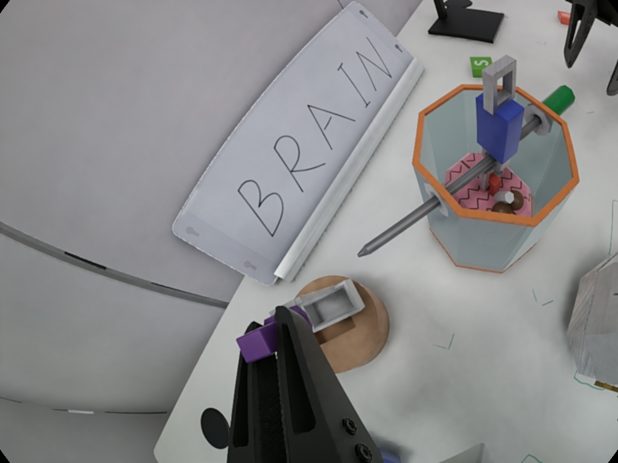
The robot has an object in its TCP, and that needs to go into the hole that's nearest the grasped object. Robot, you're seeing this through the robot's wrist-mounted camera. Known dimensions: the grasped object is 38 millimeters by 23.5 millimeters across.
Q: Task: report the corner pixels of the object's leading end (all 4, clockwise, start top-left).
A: [307, 301], [350, 278], [365, 306], [321, 327]
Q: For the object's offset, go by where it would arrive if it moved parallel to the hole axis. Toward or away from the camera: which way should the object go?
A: Away from the camera
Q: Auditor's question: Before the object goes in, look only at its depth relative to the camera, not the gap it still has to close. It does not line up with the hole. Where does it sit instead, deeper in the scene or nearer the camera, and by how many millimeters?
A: Nearer the camera, 7.0 mm
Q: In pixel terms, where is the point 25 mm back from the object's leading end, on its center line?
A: [324, 310]
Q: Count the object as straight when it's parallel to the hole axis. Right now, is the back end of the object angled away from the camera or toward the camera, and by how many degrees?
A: Toward the camera, 10 degrees
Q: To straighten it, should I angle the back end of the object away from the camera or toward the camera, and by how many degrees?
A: Away from the camera, 10 degrees
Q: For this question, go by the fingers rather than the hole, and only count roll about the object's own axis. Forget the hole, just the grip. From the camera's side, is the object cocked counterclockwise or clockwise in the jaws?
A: clockwise
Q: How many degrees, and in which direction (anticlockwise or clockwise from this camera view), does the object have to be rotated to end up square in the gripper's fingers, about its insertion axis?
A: 5°, anticlockwise
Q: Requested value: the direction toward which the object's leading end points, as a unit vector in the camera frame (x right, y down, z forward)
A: [0.39, 0.10, 0.92]
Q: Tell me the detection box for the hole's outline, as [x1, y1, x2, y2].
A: [303, 299, 356, 348]
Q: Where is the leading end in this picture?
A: [335, 303]
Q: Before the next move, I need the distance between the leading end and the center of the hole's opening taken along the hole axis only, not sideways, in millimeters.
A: 9.6
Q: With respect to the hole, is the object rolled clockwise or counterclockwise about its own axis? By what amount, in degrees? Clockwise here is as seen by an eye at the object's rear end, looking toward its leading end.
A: 3 degrees clockwise
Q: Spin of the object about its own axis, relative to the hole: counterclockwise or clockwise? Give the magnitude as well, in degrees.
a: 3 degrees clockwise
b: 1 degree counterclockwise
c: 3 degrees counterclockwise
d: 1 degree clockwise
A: a
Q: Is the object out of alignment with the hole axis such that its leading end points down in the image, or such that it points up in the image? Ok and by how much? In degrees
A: 15 degrees up
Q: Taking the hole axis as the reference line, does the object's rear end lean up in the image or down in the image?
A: down
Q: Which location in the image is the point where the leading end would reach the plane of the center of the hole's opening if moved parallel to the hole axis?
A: [340, 305]
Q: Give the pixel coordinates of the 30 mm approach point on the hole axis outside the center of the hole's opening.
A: [309, 321]
